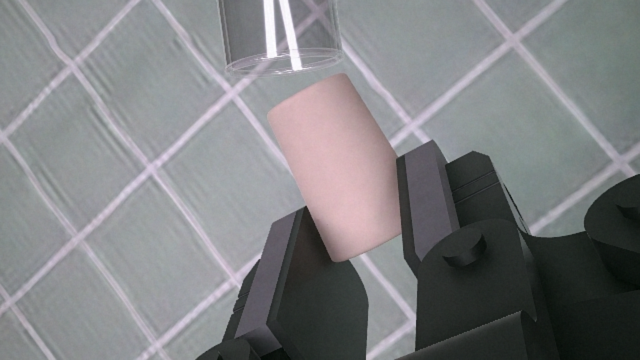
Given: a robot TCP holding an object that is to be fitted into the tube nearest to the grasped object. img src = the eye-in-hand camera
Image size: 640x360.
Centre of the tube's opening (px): (285, 67)
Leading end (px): (305, 93)
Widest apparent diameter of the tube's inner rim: 104 px
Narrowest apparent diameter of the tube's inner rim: 15 px
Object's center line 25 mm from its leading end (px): (374, 222)
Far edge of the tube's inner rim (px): (286, 74)
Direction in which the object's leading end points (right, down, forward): [-0.47, -0.88, -0.01]
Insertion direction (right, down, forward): [-0.13, -0.99, -0.02]
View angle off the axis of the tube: 82 degrees
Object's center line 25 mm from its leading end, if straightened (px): (324, 238)
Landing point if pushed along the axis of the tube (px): (301, 69)
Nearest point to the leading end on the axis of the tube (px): (288, 92)
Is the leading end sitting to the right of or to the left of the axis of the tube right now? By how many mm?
Right, 2.7 mm
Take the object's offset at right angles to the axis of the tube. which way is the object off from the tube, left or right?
right
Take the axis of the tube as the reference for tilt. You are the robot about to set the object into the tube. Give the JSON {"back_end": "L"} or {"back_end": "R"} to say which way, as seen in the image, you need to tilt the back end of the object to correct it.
{"back_end": "L"}
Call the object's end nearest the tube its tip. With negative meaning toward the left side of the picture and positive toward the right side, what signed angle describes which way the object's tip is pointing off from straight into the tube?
-20°
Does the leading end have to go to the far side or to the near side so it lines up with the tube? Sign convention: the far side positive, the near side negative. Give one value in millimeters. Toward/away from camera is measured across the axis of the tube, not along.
-4.3
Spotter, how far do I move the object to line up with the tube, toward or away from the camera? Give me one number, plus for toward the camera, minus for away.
+4.3 mm
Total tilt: 21 degrees
